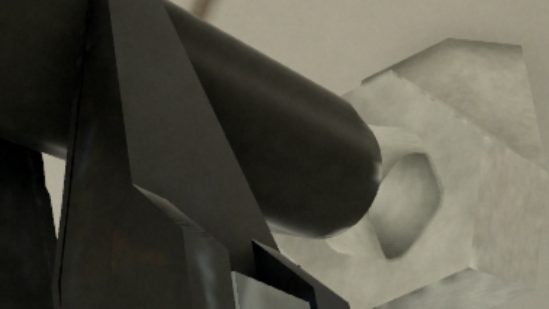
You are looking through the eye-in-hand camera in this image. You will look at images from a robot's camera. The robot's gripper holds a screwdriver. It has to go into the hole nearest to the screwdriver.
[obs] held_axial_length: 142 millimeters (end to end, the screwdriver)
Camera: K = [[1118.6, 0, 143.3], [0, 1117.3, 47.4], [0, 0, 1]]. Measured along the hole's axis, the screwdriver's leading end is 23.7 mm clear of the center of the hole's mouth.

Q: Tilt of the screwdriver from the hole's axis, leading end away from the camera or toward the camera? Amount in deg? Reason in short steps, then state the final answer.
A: If it were straight, the screwdriver would be seen about 29° from end-on
It's seen about 35° from end-on
Its rear end leans 35 - 29 = 6° away from the camera, so its leading end points toward the camera
Answer: Toward, 6°
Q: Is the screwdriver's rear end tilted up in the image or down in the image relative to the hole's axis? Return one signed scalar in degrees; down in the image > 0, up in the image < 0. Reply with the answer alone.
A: -2
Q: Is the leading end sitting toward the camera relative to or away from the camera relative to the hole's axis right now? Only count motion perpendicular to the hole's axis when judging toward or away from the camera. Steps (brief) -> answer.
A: Leading end at [329, 176], hole at [372, 190]
Gap along the axis ≈ 23.7 mm
Pushed straight in, it lands at [405, 206]
Its miss has a component of 37.0 px toward the camera
Scale that way ≈ 6.55 px/mm
Offset = 37.0 / 6.55 = 5.6 mm
Answer: Toward
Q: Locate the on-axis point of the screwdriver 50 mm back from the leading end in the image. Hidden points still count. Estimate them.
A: [44, 47]
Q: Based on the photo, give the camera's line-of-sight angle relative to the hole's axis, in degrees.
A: 26°
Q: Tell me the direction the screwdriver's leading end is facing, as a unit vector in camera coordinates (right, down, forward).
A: [0.65, 0.32, 0.69]
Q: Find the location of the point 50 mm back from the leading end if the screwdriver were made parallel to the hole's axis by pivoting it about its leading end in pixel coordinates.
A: [76, 76]
